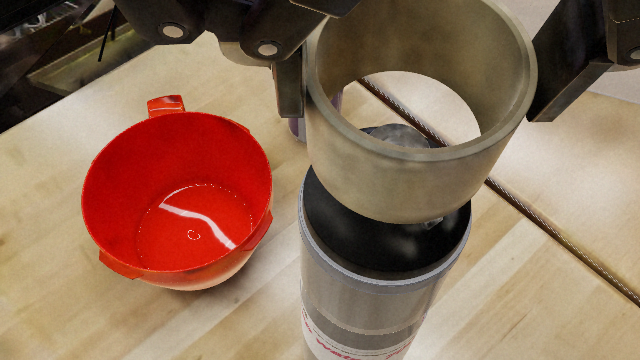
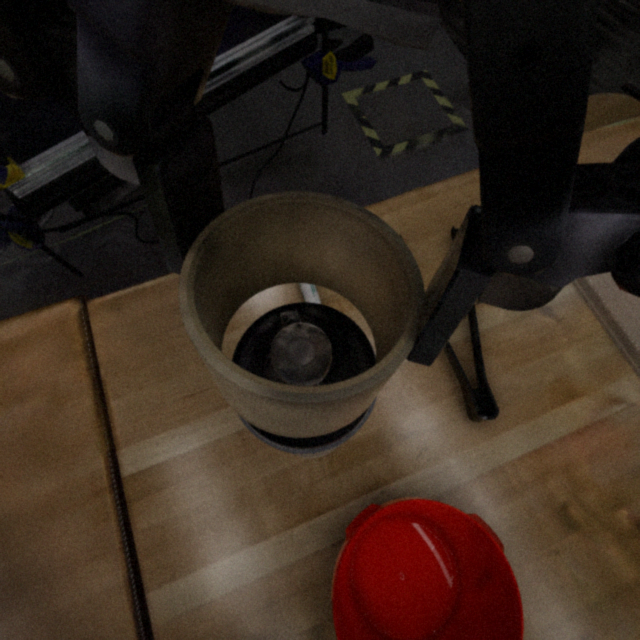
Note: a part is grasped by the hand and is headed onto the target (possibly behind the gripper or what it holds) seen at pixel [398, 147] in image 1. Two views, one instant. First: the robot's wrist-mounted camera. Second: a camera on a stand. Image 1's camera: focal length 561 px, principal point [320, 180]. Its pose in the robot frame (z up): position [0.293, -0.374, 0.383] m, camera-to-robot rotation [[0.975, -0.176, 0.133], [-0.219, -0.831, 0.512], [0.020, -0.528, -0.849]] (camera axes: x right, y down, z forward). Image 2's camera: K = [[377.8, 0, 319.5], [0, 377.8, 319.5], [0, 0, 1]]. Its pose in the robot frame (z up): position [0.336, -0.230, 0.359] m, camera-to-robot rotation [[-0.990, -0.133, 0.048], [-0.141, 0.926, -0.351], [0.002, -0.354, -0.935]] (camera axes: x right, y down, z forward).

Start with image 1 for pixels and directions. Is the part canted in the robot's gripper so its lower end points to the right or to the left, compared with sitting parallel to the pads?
right

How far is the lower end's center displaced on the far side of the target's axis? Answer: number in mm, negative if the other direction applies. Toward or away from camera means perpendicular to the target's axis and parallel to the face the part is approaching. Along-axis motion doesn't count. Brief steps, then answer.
Image 1: lower end at [399, 138], target at [398, 147]
Image 2: lower end at [300, 348], target at [300, 350]
Let g be the gap along the axis, d the offset away from image 1's camera, and s the offset to the right in image 1
s ≈ -0.4 mm
In image 1 it looks 3.3 mm out along the axis: 0.59 g + 0.81 d = 3.3
In image 2 it looks 0.7 mm out along the axis: 0.28 g - 0.67 d + 0.69 s = 0.7
Solving: g = 4.8 mm, d = 0.6 mm
Final answer: +0.6

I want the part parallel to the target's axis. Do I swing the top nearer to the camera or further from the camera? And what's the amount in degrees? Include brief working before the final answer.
If it were straight, the part would be seen about 37° from end-on
It's seen about 30° from end-on
Its top leans 37 - 30 = 7° nearer to the camera, so its lower end points further from the camera
Final answer: 7 degrees further

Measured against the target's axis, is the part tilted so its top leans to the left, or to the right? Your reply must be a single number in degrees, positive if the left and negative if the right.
0
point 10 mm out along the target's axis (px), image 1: [402, 130]
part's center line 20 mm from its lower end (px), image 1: [406, 107]
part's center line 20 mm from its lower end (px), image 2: [302, 324]
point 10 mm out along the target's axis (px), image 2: [299, 342]
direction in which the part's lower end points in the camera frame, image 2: [-0.08, 0.45, 0.89]
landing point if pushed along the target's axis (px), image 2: [300, 351]
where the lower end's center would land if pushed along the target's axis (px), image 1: [397, 146]
